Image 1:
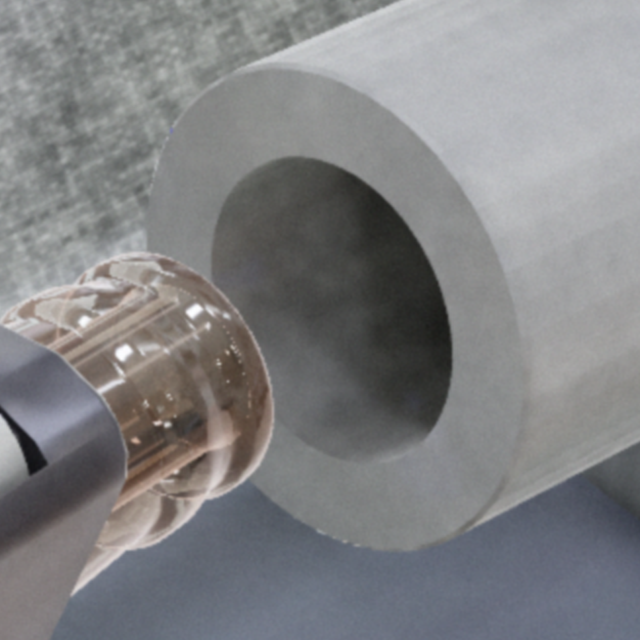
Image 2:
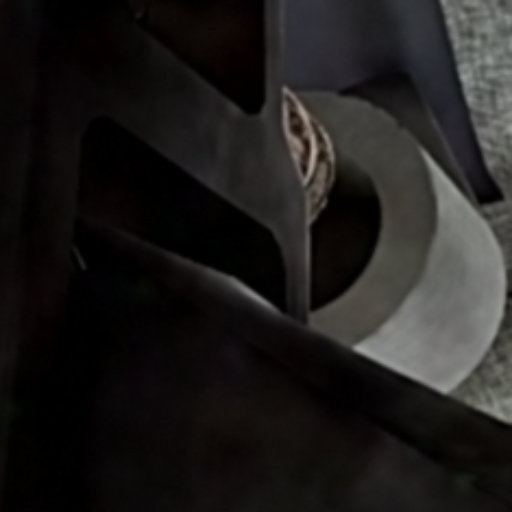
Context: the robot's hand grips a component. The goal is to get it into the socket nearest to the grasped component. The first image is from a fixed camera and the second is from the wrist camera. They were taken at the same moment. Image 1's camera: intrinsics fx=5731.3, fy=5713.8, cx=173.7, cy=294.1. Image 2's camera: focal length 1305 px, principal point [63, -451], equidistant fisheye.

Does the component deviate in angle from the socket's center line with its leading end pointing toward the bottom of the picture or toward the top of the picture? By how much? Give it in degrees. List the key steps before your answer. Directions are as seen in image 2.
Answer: Leading end at [263, 182]
10 mm back along its center line: [236, 161]
If it were straight, that would be at [240, 163]
The difference has a component of 3.0 px toward the top of the picture
At about 5.82 px/mm, that's 3.0 / 5.82 = 0.5 mm
Its rear end leans asin(0.5 / 10) = 3° that way, so its leading end points toward the bottom of the picture
So: down, 3°

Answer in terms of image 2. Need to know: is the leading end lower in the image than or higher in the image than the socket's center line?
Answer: higher

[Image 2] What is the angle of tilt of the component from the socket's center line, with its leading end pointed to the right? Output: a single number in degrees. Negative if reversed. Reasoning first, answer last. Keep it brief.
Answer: Leading end at [263, 182]
10 mm back along its center line: [236, 161]
If it were straight, that would be at [240, 163]
The difference has a component of 4.3 px to the left
At about 6.14 px/mm, that's 4.3 / 6.14 = 0.7 mm
Its rear end leans asin(0.7 / 10) = 4° that way, so its leading end points to the right
So: +4
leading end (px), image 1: [184, 364]
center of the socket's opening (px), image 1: [329, 311]
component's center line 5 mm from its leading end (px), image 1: [150, 385]
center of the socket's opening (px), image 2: [289, 227]
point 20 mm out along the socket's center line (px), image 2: [246, 194]
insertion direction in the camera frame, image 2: [0.48, 0.66, 0.57]
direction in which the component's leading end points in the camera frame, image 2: [0.54, 0.67, 0.51]
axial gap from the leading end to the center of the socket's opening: 17.8 mm
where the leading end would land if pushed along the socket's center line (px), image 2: [301, 212]
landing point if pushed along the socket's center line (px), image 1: [305, 308]

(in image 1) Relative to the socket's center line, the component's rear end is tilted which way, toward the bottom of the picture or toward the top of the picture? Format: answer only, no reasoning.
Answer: down
